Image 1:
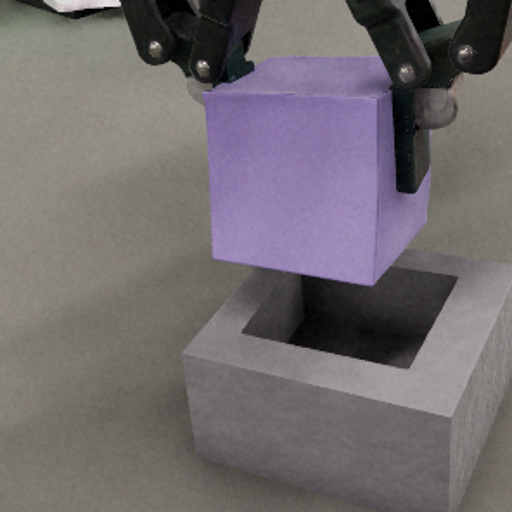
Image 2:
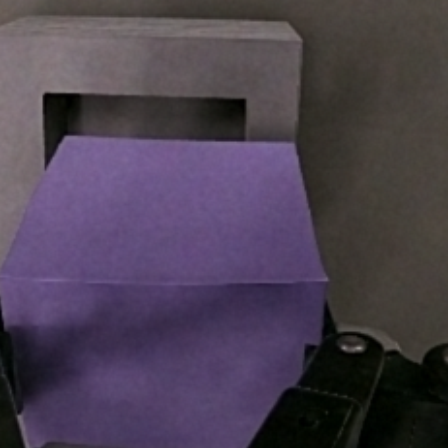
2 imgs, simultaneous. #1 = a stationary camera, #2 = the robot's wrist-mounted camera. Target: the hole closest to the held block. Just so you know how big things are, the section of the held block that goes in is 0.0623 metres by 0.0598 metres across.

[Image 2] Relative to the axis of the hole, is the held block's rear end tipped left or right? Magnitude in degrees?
1 deg right
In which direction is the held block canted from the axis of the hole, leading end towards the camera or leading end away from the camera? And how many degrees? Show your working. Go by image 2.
Leading end at [179, 235]
50 mm back along its center line: [164, 357]
If it were straight, that would be at [164, 334]
The difference has a component of 23.3 px away from the camera
At about 3.86 px/mm, that's 23.3 / 3.86 = 6.0 mm
Its rear end leans asin(6.0 / 50) = 7° that way, so its leading end points towards the camera
=> 7 deg towards
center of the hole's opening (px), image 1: [349, 305]
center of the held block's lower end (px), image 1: [319, 241]
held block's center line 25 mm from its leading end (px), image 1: [319, 177]
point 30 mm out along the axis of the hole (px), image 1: [347, 234]
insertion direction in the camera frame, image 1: [0.15, 0.86, 0.49]
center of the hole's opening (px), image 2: [144, 191]
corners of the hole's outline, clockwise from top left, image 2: [41, 92], [255, 98], [245, 284], [50, 274]
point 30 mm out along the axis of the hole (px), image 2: [132, 231]
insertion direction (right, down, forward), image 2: [0.05, -0.20, 0.98]
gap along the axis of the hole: 22.8 mm
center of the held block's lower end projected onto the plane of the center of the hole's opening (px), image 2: [184, 205]
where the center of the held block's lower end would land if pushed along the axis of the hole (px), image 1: [322, 293]
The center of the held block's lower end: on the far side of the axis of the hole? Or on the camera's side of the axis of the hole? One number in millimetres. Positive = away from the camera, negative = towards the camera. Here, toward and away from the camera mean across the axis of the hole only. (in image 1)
8.3
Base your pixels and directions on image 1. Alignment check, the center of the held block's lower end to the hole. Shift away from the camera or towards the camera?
towards
